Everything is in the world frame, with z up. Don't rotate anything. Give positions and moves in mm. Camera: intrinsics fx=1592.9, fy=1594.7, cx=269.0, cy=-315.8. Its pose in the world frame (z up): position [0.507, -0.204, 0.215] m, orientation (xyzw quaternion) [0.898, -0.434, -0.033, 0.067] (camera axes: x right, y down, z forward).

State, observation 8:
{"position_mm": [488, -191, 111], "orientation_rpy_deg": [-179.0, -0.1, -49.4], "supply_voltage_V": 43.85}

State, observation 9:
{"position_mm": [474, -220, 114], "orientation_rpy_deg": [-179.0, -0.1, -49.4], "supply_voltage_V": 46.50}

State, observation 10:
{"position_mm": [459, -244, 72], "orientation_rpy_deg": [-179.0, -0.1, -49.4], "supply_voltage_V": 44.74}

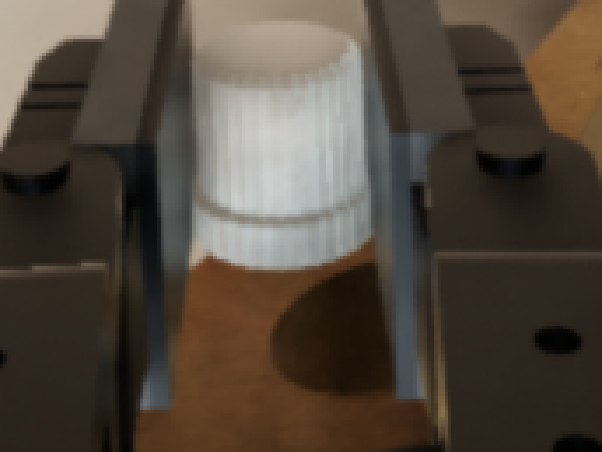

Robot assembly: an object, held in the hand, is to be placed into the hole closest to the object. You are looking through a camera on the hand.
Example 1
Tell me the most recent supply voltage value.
44.74 V
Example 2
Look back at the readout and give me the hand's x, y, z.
[459, -244, 72]
